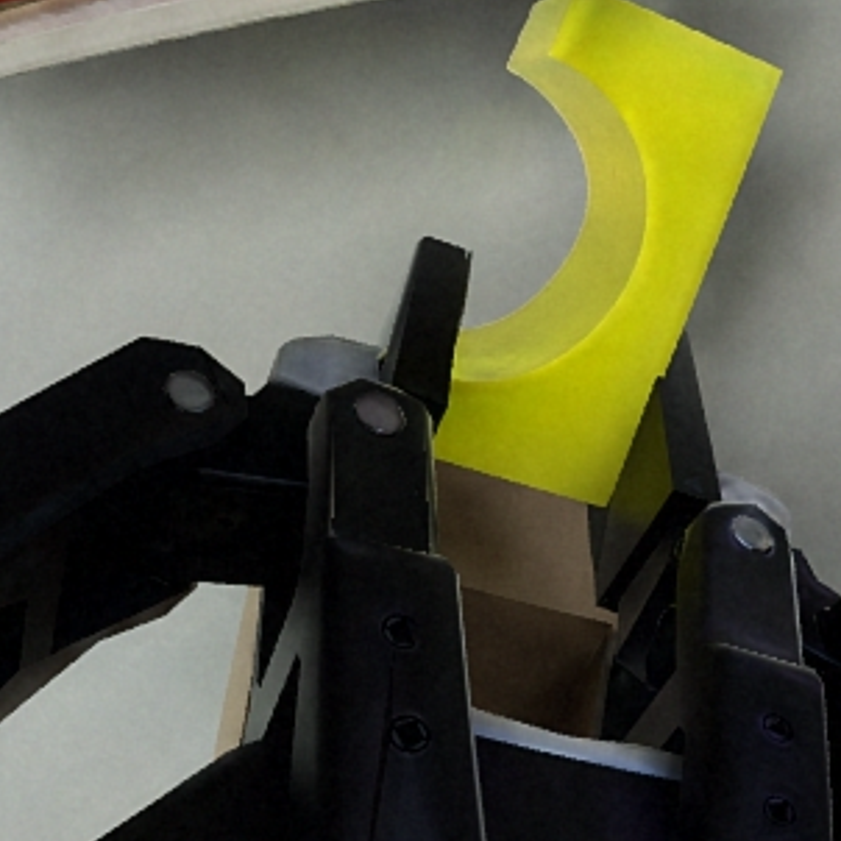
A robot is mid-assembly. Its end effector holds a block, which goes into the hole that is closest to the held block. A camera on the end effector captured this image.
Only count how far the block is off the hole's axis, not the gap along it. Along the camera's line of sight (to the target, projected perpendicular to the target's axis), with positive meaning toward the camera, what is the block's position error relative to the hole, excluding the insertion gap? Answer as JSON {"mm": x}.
{"mm": -16.0}

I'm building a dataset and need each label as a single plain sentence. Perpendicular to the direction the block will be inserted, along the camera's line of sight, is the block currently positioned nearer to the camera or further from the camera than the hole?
It is positioned further from the camera.

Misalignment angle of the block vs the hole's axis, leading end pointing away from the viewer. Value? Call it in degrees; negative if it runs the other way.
-17

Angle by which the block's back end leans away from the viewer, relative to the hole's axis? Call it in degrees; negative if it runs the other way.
17

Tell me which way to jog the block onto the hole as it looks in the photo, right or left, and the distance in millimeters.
Right, 17.4 millimeters

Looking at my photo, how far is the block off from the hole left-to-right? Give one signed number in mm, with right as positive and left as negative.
-17.4 mm

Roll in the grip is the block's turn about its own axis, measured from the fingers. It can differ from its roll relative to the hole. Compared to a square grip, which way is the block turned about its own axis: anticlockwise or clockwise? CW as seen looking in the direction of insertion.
anticlockwise
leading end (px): [495, 448]
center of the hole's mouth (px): [525, 679]
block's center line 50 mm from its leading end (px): [627, 113]
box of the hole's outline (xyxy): [417, 580, 628, 784]
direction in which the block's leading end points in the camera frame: [-0.37, 0.93, 0.08]
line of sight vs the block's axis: 78 degrees
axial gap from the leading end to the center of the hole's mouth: 22.3 mm
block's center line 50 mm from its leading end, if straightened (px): [638, 122]
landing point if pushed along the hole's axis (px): [444, 566]
